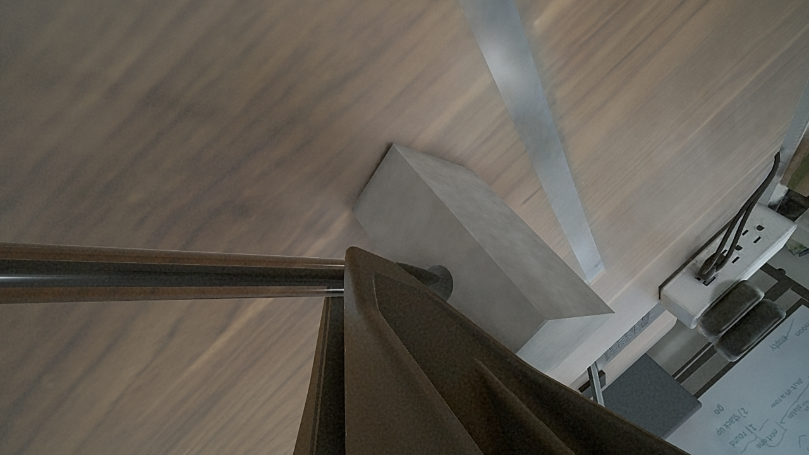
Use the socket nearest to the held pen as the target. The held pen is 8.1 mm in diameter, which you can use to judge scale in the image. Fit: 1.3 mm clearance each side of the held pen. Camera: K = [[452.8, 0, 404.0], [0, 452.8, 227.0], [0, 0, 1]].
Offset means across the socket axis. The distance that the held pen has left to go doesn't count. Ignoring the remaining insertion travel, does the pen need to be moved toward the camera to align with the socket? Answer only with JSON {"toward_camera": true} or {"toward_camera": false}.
{"toward_camera": false}
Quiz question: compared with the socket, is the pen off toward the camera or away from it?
Toward it
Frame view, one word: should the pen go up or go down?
down
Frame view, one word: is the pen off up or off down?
up
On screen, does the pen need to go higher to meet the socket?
No
